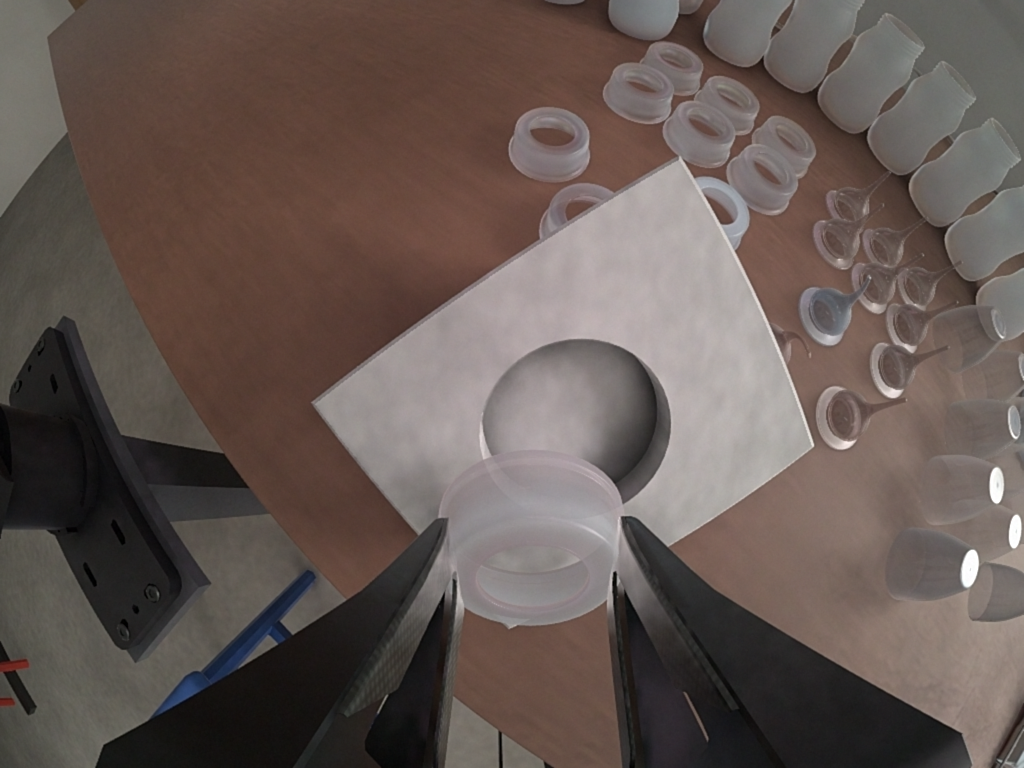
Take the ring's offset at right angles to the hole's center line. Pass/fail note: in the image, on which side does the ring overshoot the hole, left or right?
Left
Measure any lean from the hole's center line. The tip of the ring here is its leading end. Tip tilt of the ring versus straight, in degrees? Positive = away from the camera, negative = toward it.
-12°
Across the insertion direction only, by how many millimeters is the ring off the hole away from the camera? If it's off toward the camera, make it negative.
+17 mm
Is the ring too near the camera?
No
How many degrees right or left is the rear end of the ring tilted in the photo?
4° left.
